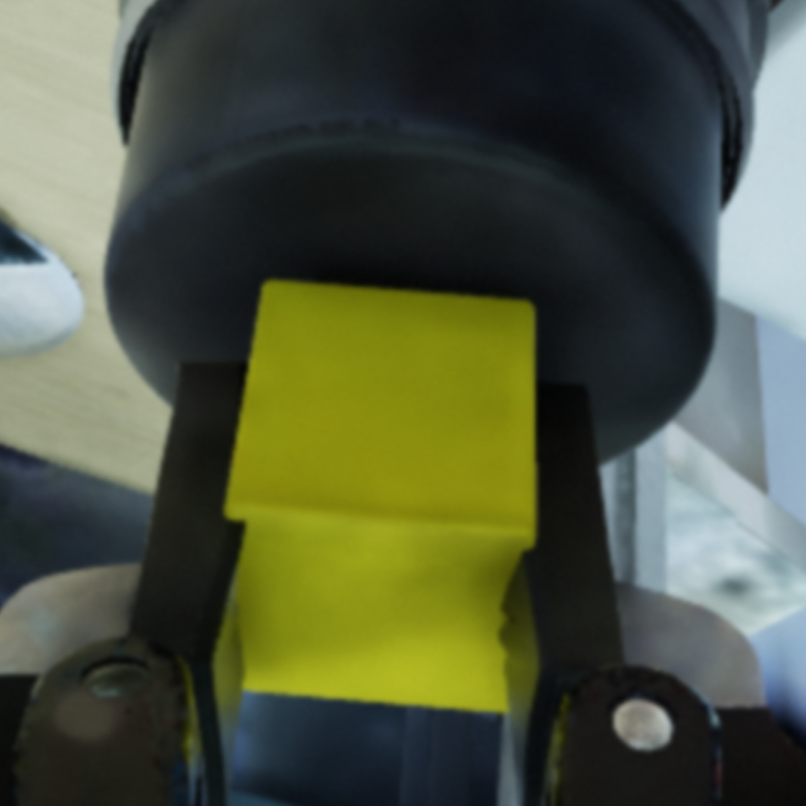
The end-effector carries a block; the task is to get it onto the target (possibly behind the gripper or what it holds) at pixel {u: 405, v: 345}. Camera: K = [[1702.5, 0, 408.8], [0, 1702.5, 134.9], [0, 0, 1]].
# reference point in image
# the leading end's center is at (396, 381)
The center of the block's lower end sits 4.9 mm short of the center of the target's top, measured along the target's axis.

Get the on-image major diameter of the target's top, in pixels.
601 px
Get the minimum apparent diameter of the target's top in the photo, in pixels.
359 px
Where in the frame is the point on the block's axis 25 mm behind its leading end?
(376, 585)
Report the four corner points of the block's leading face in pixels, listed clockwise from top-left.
(263, 275), (536, 292), (518, 478), (271, 461)
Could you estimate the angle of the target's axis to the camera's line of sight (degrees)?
54°
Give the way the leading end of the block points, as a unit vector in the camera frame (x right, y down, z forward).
[0.07, -0.62, 0.78]
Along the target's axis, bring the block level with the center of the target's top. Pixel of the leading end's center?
(401, 342)
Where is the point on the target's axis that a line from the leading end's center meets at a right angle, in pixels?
(401, 384)
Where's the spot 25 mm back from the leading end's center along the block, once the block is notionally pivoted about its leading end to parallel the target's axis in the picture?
(372, 606)
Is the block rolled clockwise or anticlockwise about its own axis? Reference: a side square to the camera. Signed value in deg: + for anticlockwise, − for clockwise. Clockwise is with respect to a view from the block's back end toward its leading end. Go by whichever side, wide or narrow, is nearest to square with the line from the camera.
3
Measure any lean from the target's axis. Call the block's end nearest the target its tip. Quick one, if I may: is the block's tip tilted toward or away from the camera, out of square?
Away
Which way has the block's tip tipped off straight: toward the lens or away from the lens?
Away from the lens, by 8°.
